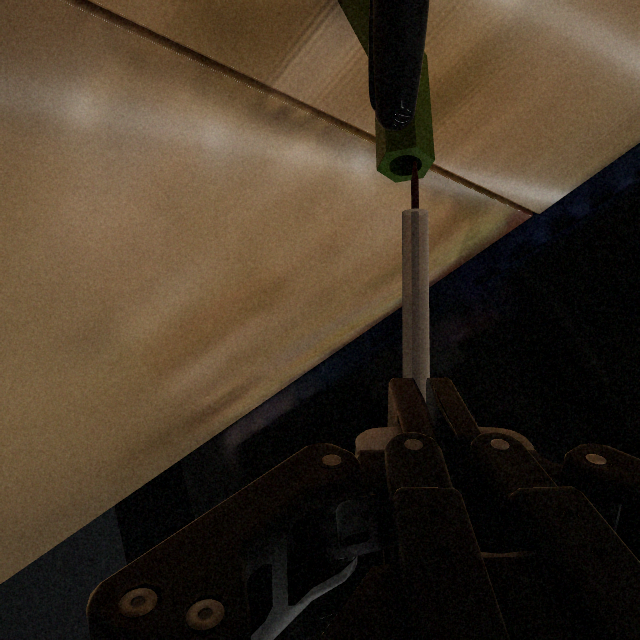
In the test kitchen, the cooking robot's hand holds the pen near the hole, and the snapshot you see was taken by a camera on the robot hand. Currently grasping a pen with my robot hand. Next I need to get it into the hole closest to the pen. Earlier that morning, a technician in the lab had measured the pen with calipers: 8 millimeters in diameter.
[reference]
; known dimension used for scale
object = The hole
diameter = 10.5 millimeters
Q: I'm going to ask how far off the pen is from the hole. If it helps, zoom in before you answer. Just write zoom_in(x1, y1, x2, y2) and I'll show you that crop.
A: zoom_in(320, 90, 500, 270)
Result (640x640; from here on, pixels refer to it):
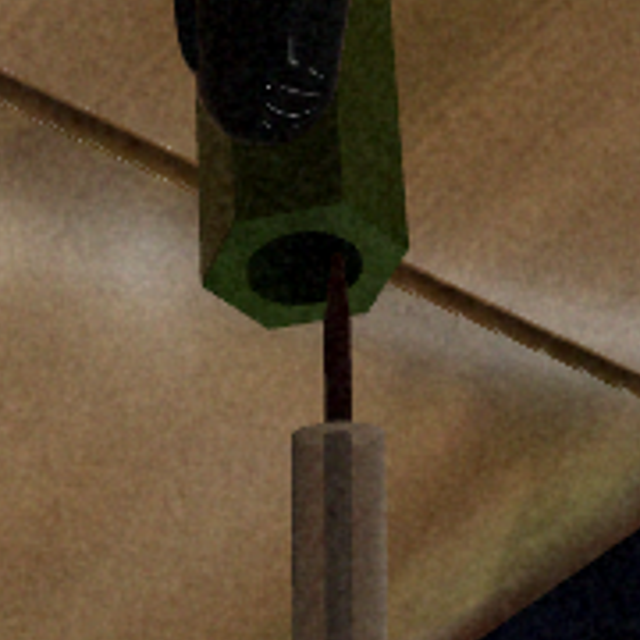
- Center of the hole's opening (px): (303, 269)
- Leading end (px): (337, 254)
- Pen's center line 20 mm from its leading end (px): (338, 479)
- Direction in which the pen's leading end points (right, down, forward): [0.01, -1.00, 0.08]
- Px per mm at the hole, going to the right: 11.2
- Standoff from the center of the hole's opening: 0.0030 m
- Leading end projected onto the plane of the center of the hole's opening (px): (335, 226)

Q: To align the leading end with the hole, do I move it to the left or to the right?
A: Left

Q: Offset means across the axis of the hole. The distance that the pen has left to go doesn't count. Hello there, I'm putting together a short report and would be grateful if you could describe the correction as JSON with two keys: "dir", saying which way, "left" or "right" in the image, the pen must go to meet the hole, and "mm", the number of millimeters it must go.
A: {"dir": "left", "mm": 3.0}

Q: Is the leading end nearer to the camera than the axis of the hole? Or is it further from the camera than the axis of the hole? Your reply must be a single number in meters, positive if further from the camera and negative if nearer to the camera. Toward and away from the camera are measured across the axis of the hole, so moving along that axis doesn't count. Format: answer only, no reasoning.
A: -0.0055

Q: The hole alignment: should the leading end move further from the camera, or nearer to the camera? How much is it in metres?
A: 0.0055 m further

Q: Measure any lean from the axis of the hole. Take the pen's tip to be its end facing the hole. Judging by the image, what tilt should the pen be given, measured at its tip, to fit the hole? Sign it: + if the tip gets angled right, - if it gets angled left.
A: -3°

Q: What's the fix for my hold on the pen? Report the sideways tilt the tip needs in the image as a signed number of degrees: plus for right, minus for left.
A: -3°

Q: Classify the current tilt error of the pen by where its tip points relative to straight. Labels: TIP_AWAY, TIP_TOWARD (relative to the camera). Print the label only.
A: TIP_TOWARD

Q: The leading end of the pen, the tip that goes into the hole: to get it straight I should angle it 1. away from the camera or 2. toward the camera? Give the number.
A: 1
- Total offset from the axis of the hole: 0.0063 m
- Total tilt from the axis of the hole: 18°
